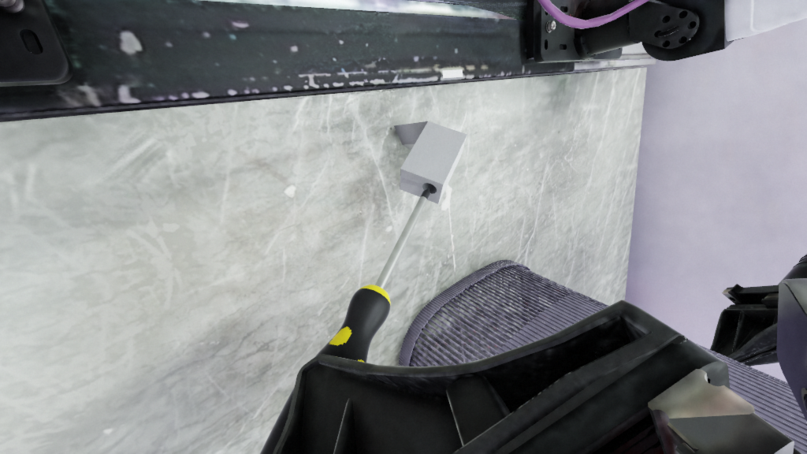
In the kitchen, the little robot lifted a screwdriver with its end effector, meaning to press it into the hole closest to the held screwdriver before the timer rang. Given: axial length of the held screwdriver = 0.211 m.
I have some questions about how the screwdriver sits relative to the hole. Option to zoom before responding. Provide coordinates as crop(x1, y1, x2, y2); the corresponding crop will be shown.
crop(370, 140, 470, 240)
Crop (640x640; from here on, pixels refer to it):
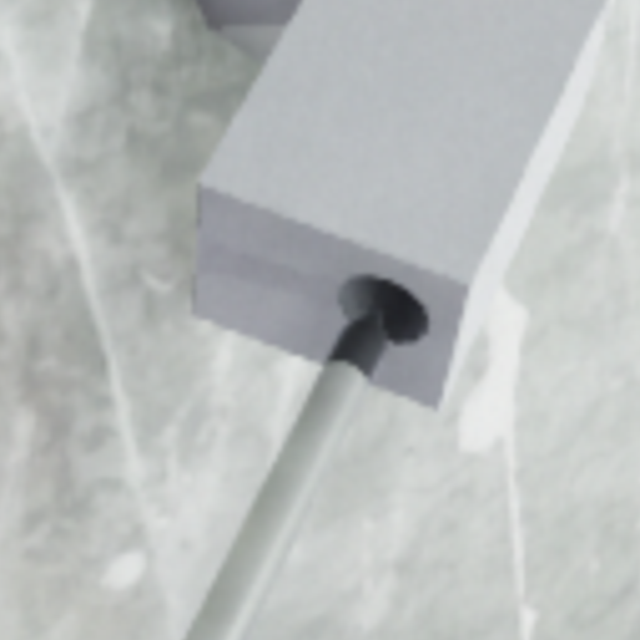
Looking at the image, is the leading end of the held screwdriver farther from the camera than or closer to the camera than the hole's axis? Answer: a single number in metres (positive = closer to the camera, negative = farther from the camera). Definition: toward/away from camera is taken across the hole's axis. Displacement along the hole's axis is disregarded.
0.0000
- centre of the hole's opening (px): (383, 310)
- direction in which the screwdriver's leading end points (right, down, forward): [0.33, -0.65, 0.68]
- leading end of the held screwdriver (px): (377, 313)
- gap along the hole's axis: 0.0008 m
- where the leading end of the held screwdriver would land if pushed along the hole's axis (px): (379, 308)
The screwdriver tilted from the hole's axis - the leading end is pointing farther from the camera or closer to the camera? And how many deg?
farther, 15.0°
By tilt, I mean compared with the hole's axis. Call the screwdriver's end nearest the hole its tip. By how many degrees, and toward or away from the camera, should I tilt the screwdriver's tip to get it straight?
15.0 degrees, toward the camera.
